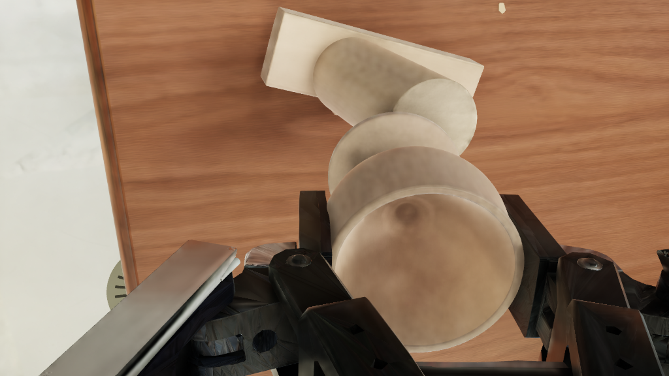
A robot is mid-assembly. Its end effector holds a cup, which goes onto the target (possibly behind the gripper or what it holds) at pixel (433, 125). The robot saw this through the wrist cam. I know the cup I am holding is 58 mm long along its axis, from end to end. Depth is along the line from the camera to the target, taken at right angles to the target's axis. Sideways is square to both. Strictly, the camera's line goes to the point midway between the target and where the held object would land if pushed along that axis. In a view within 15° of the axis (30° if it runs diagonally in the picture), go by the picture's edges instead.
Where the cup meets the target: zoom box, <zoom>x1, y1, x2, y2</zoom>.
<zoom>220, 0, 570, 350</zoom>
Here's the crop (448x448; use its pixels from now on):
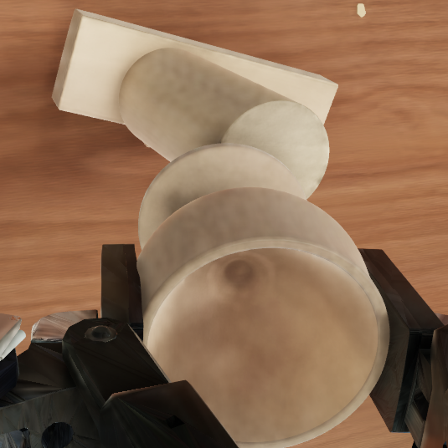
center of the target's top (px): (272, 160)
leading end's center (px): (222, 220)
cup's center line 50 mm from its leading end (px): (255, 330)
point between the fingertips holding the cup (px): (235, 282)
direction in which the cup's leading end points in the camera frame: [-0.04, -0.44, 0.90]
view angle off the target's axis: 31°
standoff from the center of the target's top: 8 mm
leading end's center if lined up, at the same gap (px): (285, 171)
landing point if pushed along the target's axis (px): (211, 208)
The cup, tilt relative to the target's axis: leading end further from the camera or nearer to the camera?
further
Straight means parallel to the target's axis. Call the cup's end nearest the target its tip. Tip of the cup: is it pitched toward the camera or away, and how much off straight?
Away, 8°
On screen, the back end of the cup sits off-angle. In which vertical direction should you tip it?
Up
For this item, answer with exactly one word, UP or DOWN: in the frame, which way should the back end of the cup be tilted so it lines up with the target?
UP
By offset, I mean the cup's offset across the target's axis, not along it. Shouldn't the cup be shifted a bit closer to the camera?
No
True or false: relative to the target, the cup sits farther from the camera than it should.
False
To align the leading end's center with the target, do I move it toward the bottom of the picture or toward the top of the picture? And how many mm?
up, 19 mm
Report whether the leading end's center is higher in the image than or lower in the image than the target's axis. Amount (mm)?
lower, 19 mm
